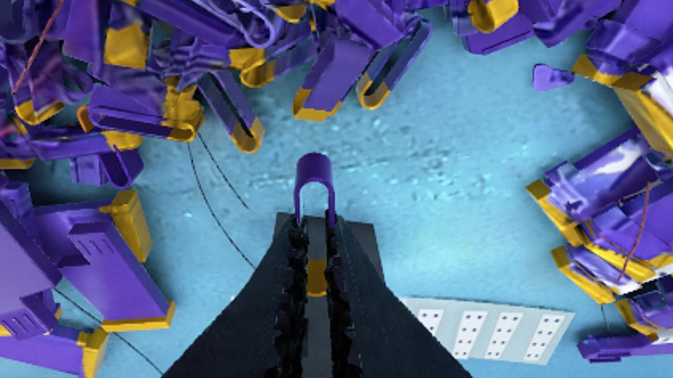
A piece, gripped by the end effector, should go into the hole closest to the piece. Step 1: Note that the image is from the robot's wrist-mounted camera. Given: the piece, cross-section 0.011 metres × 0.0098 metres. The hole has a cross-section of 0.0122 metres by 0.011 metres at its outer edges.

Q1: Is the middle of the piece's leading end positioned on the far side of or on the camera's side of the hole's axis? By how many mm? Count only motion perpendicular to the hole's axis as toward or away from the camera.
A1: camera's side, 2.4 mm
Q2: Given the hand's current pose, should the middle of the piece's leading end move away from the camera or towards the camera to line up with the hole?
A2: away
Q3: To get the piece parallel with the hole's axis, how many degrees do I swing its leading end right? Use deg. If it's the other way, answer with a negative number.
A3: -10.4
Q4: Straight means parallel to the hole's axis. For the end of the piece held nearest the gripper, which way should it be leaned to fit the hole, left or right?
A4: right
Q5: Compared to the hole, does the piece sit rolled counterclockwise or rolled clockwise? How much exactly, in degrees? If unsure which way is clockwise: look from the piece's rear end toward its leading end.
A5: 0.0°
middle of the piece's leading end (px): (316, 279)
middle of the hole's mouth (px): (292, 335)
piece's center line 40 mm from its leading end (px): (314, 164)
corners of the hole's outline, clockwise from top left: (277, 315), (308, 318), (307, 357), (273, 354)
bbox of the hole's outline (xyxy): [273, 315, 308, 357]
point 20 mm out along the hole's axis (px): (301, 294)
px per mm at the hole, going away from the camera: 3.2
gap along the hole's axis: 31.0 mm
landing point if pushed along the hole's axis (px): (300, 345)
